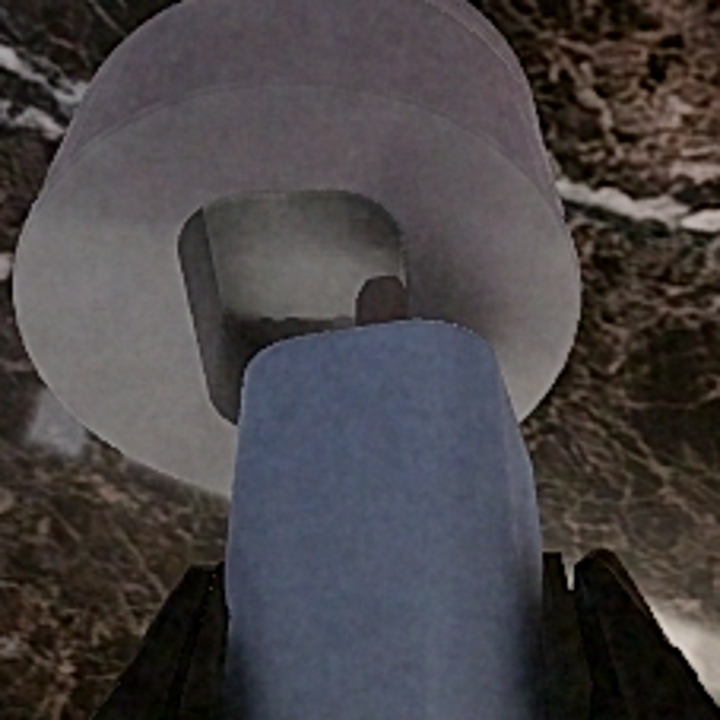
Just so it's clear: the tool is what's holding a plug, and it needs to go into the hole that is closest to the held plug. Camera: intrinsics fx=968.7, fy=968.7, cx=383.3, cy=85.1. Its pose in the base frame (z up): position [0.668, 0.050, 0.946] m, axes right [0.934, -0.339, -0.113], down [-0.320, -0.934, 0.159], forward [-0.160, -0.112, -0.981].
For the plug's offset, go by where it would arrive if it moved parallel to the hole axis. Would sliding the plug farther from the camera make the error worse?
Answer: No
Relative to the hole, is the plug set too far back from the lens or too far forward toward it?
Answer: Too far forward toward the lens, 8 mm.
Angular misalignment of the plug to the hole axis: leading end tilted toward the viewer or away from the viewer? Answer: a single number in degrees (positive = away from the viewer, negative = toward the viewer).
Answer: -12
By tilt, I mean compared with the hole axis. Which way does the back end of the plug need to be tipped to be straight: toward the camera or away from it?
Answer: The back end needs to be tipped toward the camera.
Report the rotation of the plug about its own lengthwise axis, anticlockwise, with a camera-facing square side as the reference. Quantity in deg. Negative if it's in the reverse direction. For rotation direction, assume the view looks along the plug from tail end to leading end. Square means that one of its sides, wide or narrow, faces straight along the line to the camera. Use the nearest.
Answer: 13
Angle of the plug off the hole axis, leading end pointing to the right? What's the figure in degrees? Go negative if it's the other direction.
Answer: 0
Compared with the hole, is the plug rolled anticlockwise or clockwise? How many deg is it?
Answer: 11° anticlockwise
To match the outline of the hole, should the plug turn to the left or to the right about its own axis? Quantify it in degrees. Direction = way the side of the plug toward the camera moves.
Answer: 11° right
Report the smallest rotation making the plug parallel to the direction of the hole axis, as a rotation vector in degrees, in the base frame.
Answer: [-11, 5, 2]
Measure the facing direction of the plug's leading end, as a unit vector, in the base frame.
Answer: [0.09, 0.56, -0.82]
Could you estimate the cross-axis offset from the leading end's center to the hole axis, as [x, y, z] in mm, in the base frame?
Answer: [-14.6, -2.9, -1.2]
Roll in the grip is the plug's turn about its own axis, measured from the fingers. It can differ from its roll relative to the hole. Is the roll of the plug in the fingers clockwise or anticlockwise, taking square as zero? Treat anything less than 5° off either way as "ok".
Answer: Anticlockwise
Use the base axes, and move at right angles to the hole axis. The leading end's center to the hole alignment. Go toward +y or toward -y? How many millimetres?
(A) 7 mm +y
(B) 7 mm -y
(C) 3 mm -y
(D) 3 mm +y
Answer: C
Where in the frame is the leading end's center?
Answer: (394, 307)
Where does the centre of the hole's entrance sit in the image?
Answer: (300, 322)
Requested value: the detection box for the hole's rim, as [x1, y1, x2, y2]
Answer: [177, 190, 411, 433]
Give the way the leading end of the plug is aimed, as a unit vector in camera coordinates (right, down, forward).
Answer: [-0.01, -0.68, 0.73]
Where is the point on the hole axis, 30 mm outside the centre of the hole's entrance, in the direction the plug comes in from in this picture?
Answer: (288, 520)
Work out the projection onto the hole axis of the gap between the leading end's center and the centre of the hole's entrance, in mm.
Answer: 6
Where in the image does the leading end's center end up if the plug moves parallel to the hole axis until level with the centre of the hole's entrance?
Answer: (392, 275)
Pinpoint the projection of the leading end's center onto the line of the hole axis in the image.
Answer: (298, 355)
